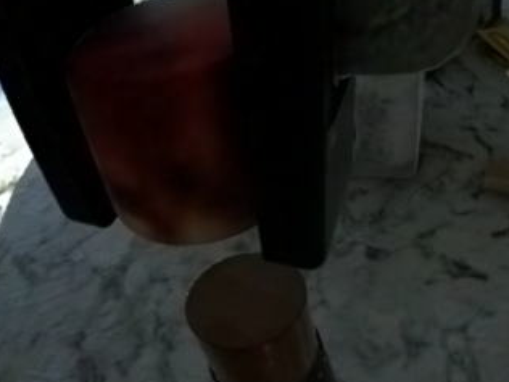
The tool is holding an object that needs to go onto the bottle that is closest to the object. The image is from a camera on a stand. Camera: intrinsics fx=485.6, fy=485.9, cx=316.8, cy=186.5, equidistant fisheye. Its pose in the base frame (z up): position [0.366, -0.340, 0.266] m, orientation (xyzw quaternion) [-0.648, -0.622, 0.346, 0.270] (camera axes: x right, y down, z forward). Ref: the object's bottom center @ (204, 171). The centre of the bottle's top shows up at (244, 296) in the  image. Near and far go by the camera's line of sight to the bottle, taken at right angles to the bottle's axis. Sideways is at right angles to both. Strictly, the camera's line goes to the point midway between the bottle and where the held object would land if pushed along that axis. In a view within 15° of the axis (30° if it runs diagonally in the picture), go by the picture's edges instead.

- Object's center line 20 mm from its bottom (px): (169, 34)
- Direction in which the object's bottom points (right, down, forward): [0.05, 0.72, 0.69]
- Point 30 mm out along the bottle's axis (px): (195, 147)
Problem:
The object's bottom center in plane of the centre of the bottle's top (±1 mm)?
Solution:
No
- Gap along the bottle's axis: 26 mm
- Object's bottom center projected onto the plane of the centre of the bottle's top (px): (245, 297)
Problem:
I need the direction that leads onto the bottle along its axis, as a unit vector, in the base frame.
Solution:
[0.00, 0.00, -1.00]
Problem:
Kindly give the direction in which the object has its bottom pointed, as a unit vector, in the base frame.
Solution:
[-0.10, -0.06, -0.99]
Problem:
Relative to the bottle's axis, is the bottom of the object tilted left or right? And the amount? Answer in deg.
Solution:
Left, 1 deg
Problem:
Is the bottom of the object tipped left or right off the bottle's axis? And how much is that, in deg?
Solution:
Left, 1 deg
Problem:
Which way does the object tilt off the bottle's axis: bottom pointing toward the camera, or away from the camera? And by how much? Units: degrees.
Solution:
Away, 7 deg
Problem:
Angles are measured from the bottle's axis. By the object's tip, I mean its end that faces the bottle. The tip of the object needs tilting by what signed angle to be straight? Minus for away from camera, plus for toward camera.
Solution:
+7°
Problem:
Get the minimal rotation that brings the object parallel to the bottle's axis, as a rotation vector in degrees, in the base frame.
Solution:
[4, -6, 0]
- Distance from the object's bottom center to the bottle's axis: 0 mm
